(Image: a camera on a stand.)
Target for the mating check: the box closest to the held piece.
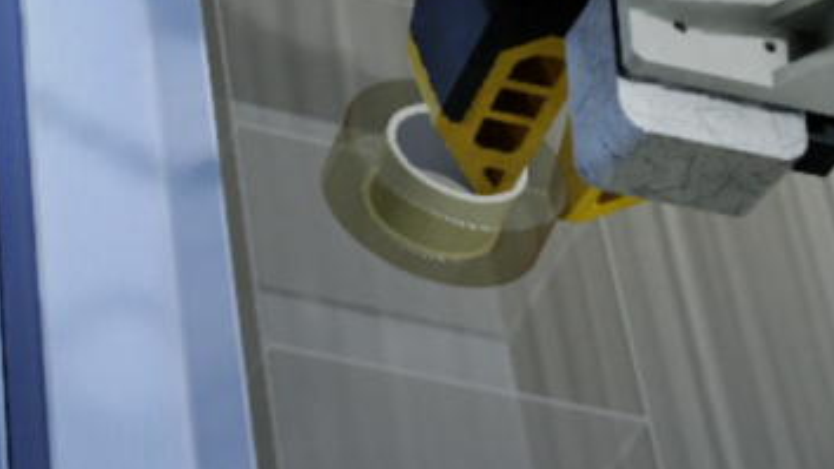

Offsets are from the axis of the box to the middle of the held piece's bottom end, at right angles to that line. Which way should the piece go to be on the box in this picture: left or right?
right
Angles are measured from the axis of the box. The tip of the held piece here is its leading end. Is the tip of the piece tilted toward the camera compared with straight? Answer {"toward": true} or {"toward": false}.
{"toward": true}
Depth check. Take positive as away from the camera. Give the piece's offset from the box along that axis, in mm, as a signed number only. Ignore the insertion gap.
+7.6
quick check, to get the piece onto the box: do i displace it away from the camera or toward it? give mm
toward the camera, 7.6 mm
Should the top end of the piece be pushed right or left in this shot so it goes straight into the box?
Right.
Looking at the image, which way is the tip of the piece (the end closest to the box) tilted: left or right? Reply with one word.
right
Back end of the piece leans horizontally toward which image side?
Left
